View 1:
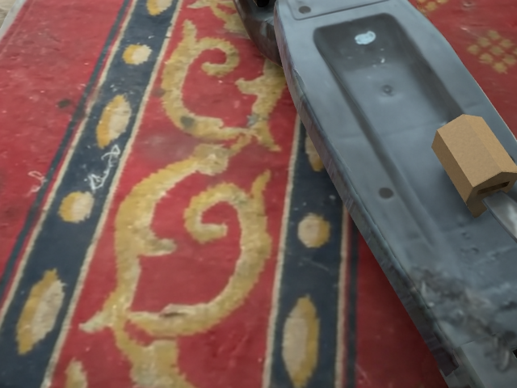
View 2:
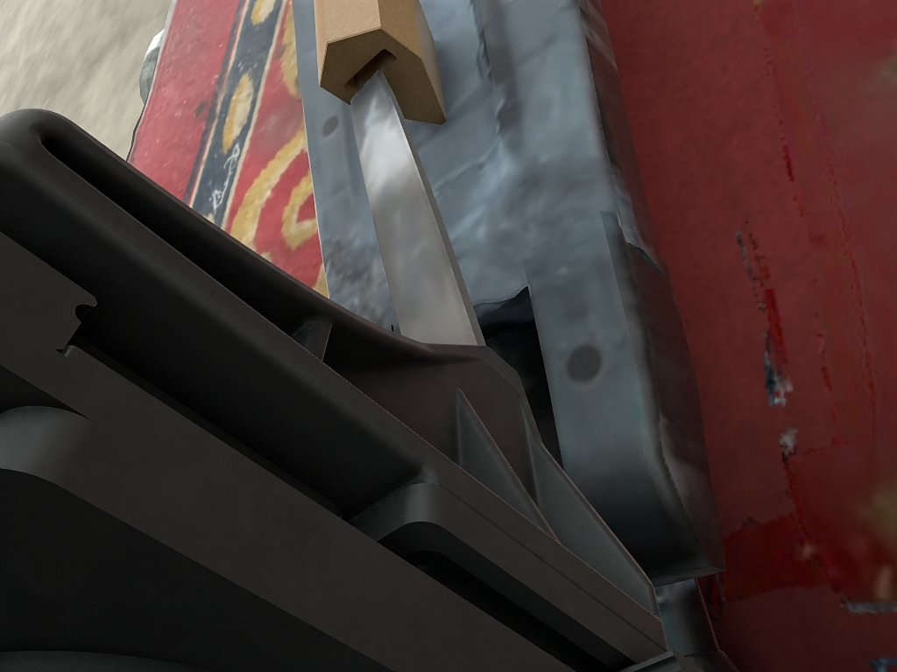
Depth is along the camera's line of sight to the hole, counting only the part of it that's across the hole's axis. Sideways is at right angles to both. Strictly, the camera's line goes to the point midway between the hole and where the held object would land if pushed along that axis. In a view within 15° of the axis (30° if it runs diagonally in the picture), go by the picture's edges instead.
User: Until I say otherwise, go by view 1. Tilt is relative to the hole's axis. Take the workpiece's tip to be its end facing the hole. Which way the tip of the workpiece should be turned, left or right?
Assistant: It should be turned to the right.
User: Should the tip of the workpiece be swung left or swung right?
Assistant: It should be swung right.
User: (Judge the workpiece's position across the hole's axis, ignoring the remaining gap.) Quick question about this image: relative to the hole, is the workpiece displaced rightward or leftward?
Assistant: It's displaced leftward.
